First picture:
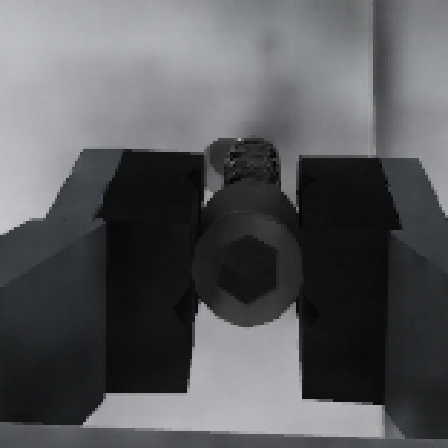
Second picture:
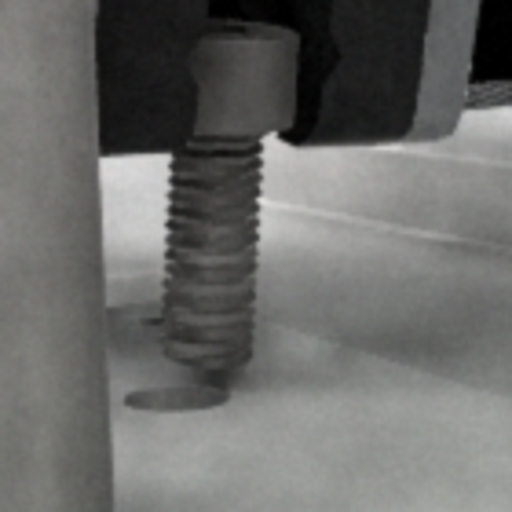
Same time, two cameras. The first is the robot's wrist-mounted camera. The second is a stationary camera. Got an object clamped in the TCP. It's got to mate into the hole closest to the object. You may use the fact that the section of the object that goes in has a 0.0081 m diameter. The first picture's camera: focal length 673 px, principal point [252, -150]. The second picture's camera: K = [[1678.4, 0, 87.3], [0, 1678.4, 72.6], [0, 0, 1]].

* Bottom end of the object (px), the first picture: [253, 162]
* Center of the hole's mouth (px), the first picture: [229, 167]
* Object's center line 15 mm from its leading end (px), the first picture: [250, 210]
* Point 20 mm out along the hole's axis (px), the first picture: [214, 214]
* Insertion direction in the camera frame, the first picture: [0.06, 0.17, 0.98]
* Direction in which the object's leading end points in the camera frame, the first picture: [0.02, 0.05, 1.00]
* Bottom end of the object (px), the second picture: [205, 353]
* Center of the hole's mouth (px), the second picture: [175, 397]
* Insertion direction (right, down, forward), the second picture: [0.04, 1.00, 0.06]
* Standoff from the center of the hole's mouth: 3 mm
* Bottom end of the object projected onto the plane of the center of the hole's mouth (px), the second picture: [207, 386]
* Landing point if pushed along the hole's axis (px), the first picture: [254, 156]
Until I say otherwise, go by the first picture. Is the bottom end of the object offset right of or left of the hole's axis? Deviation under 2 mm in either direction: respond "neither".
Right
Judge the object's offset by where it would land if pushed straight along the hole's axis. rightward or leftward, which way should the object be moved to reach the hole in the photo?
leftward
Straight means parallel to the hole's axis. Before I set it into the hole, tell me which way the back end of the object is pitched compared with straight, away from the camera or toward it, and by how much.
Away from the camera by 6°
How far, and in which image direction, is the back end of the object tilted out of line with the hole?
4° to the right
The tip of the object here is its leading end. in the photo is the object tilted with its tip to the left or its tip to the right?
left
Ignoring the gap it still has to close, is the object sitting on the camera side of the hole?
Yes
